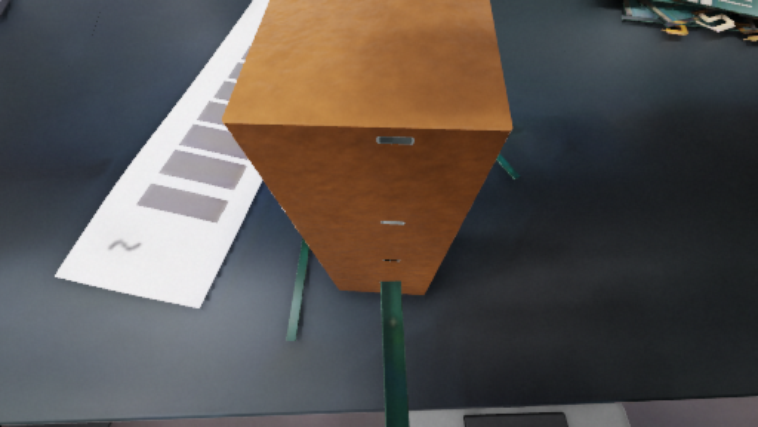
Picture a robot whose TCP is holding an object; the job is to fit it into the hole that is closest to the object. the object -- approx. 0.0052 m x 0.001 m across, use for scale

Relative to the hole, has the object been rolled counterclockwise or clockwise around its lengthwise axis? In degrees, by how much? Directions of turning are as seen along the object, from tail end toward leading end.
Hard to tell from this view: probably between 25 degrees clockwise and 8 degrees counterclockwise. A closer look or another angle would help.
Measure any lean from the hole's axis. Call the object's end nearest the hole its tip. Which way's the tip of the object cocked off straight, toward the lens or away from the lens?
Toward
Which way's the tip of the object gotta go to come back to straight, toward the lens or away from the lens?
Away
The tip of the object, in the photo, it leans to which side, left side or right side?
left
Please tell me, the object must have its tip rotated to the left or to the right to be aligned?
To the right.
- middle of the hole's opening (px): x=392, y=222
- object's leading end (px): x=390, y=281
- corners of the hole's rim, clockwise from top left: x=382, y=221, x=403, y=221, x=403, y=224, x=382, y=223
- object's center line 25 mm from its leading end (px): x=396, y=397
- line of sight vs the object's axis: 83 degrees
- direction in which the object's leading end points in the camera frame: [-0.04, -0.94, 0.34]
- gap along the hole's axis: 16.1 mm
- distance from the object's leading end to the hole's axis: 0.2 mm
